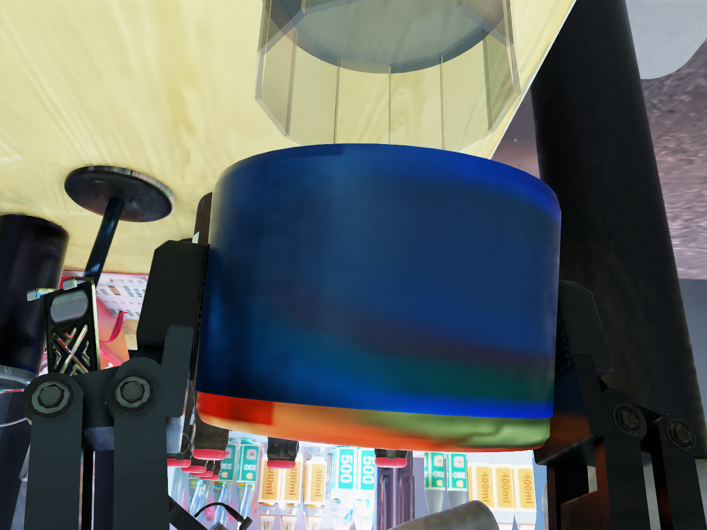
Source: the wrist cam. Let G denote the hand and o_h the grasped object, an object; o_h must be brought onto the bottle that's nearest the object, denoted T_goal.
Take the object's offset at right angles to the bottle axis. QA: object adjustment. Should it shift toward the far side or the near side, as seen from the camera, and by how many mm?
Far side, 4.6 mm
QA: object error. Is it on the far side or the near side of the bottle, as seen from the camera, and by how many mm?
Near side, 4.6 mm
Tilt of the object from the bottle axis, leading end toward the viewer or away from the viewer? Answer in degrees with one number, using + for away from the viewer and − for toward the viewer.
-12
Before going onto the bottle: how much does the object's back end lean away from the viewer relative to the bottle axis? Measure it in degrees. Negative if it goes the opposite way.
12
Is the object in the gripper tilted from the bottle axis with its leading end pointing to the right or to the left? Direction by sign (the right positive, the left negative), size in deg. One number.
3
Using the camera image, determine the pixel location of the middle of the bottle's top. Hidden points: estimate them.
(385,96)
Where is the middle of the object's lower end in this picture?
(384,206)
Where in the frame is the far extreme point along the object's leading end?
(385,243)
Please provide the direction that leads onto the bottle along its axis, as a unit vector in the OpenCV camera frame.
[0.03, -0.92, 0.38]
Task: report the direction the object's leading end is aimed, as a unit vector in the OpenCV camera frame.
[0.07, -0.98, 0.18]
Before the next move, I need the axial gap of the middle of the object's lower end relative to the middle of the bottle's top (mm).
29.1 mm
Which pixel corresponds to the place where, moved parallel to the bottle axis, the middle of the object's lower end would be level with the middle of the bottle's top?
(385,82)
